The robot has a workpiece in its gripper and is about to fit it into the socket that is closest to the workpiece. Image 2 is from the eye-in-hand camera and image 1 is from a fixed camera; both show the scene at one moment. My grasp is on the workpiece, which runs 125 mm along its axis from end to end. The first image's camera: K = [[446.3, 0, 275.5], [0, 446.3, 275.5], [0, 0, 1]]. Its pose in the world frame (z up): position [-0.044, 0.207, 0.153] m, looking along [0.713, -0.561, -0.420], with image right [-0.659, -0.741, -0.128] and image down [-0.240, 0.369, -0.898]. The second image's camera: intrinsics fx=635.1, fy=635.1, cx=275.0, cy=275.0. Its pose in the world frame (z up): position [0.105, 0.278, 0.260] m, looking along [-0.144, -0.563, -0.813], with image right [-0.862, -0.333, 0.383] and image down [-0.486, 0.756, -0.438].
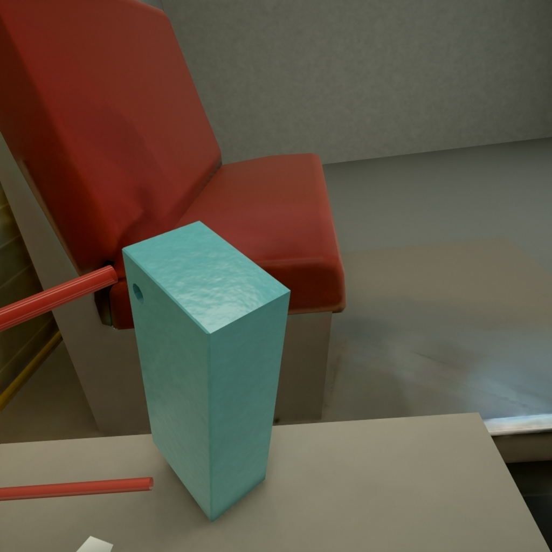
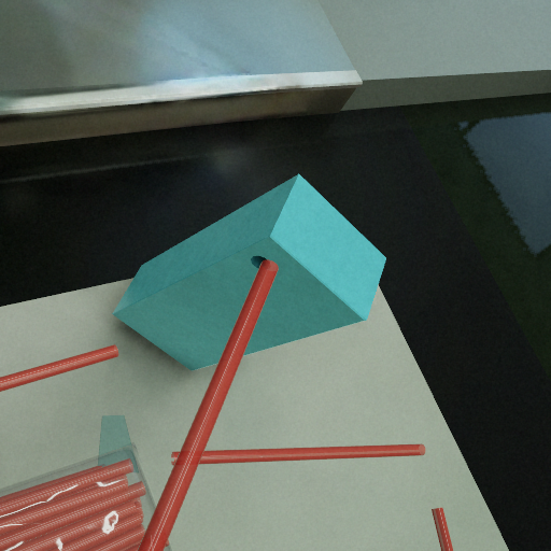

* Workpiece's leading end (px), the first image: (113, 273)
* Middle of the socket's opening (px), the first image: (138, 293)
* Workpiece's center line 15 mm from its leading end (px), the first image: (61, 294)
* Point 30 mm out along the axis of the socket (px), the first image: (37, 336)
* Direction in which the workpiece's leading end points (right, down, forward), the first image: [0.72, -0.39, 0.57]
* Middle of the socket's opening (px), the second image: (260, 262)
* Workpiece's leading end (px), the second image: (270, 265)
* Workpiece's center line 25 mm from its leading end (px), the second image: (241, 333)
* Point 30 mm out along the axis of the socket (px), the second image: (225, 339)
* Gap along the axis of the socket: 6.0 mm
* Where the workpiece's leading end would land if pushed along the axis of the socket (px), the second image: (276, 251)
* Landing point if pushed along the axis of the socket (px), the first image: (132, 266)
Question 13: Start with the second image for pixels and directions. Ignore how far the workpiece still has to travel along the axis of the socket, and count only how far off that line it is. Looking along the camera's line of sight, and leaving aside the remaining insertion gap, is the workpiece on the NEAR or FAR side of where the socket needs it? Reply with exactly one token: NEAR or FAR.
NEAR
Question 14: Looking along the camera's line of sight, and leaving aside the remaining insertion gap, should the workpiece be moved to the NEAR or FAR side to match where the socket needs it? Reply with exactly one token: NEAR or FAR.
FAR
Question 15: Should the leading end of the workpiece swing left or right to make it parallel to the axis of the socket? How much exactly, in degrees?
Right, 1 degree
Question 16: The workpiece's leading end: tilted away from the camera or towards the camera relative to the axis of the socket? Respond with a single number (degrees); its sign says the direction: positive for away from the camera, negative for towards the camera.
-1
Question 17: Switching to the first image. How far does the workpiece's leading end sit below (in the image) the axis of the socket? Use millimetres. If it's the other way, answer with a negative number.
-8.3
